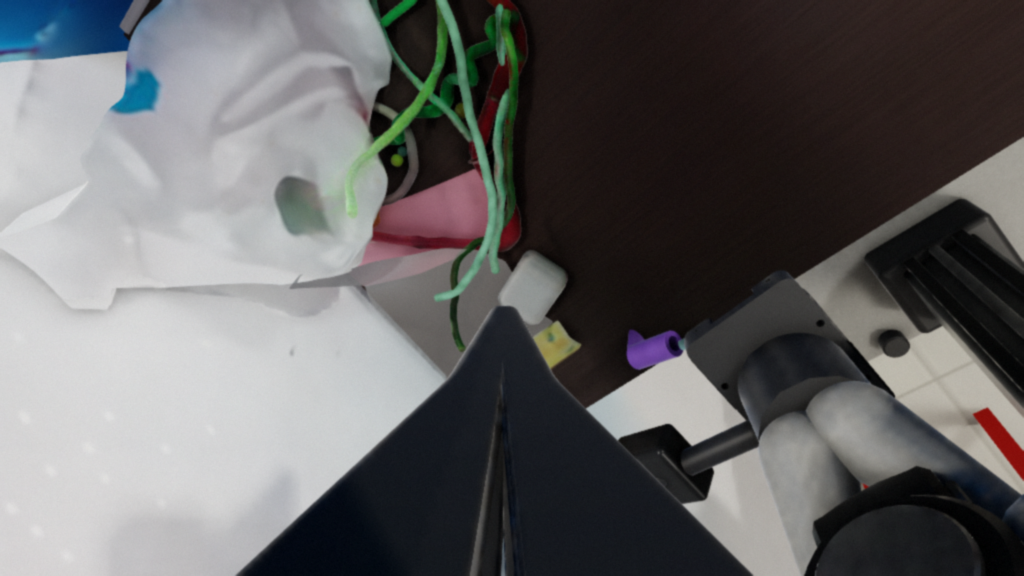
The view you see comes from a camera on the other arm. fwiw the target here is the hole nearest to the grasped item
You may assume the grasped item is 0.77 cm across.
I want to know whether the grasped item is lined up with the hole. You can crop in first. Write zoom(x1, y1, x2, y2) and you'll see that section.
zoom(630, 300, 730, 400)
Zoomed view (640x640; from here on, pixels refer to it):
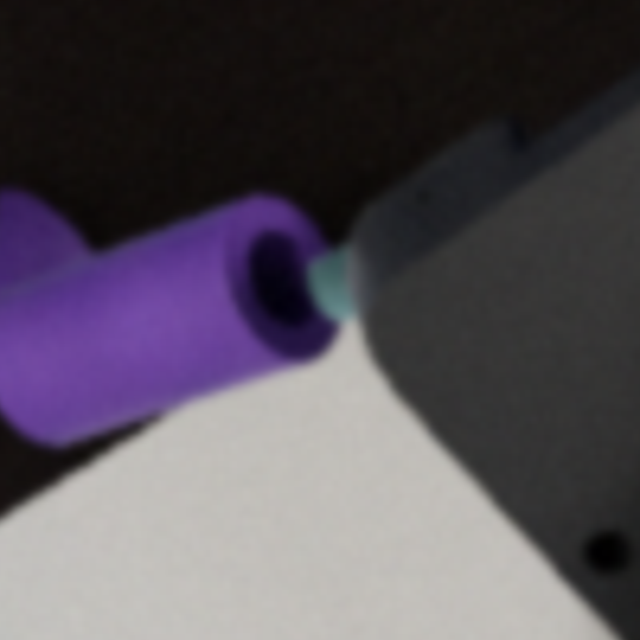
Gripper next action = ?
Tilt the grasped item's rear end 7° down in the image and 11° towards the camera, pivoting on its leading end. Shift the grasped item 3.3 mm up in the image. Then slide it straight in.
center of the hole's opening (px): (283, 278)
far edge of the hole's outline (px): (314, 267)
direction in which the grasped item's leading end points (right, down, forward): [-0.64, 0.47, 0.60]
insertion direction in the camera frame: [-0.55, 0.34, 0.77]
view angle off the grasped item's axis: 63°
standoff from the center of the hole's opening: 4.8 mm
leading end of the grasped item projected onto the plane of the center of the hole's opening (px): (296, 304)
